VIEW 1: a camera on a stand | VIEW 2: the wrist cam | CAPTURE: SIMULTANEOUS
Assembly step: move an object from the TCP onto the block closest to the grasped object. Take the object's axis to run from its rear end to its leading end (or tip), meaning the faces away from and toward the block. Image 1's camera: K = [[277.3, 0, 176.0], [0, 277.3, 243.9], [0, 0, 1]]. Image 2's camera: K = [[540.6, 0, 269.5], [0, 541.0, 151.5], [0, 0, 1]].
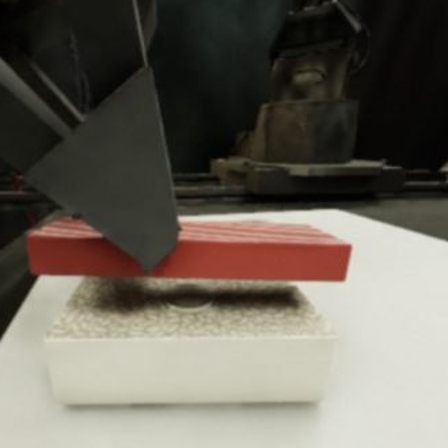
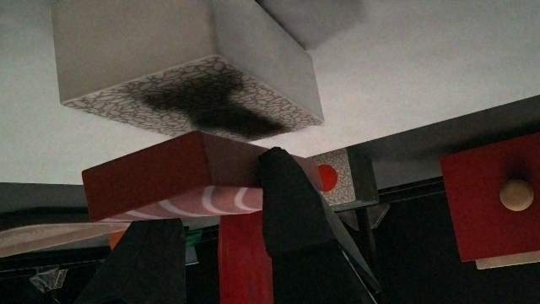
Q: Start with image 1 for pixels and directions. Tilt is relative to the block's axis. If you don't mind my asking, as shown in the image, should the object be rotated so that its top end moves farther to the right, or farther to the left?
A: Its top end should move 2° farther to the left.
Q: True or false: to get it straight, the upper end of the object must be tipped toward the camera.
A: True
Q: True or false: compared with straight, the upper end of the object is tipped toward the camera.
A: False
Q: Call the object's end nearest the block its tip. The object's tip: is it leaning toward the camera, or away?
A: toward
